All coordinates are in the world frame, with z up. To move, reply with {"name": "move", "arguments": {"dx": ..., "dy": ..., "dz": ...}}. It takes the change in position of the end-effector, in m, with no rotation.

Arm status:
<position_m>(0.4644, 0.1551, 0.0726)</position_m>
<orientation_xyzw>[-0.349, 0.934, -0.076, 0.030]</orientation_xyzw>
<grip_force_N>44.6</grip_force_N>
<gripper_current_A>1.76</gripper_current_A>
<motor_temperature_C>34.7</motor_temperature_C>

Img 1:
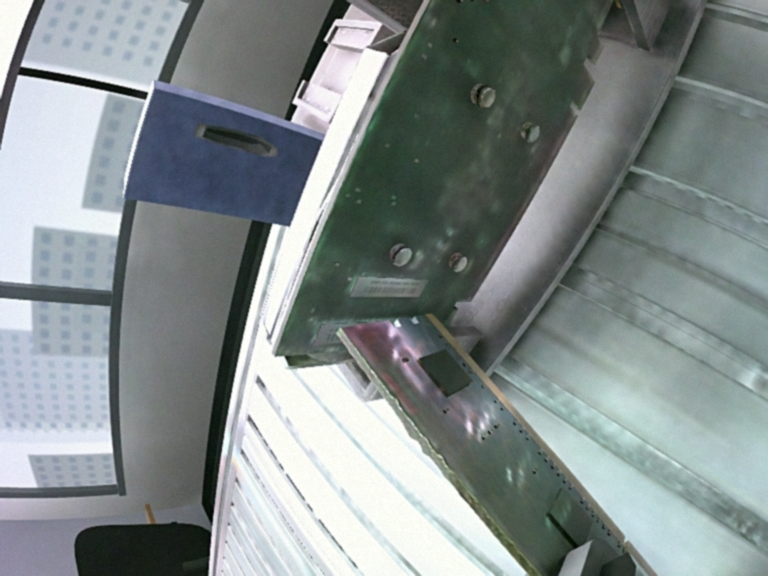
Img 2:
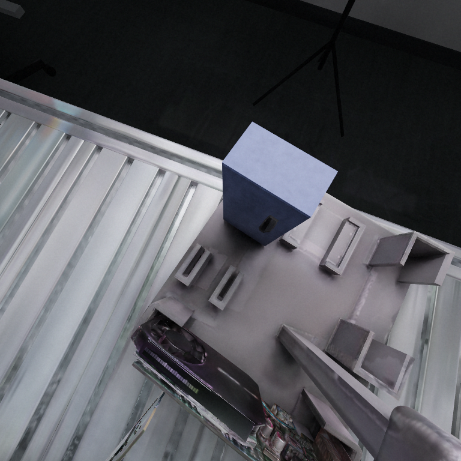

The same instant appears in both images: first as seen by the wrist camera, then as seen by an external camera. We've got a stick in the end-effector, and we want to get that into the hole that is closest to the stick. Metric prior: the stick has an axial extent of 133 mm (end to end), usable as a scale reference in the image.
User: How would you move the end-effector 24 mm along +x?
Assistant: {"name": "move", "arguments": {"dx": 0.0240, "dy": 0.0000, "dz": 0.0000}}
